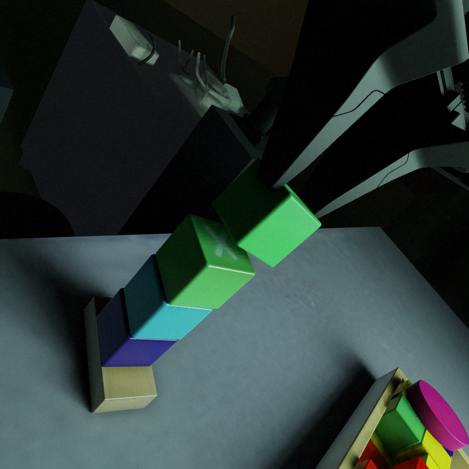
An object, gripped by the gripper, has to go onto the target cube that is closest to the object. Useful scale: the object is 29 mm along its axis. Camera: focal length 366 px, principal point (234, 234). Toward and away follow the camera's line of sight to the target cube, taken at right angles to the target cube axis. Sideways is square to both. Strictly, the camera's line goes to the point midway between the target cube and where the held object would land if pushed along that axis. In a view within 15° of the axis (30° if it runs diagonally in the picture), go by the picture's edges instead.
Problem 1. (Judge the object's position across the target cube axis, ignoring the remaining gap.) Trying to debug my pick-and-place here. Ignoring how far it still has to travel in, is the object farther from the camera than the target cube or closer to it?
Farther
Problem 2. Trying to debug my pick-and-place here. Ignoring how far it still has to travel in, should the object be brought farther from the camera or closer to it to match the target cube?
Closer
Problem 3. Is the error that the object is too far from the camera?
Yes
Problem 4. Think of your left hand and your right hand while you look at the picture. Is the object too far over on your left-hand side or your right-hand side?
It's too far over on the right-hand side.
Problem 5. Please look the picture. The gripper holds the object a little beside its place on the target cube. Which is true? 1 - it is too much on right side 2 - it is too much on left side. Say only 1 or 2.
1
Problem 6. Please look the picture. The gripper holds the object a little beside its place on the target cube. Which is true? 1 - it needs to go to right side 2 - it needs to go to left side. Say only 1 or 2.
2
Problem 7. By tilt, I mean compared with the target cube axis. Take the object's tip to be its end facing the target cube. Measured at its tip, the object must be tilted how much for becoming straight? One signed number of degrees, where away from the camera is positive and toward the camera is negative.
+15°
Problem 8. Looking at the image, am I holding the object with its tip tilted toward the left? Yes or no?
Yes
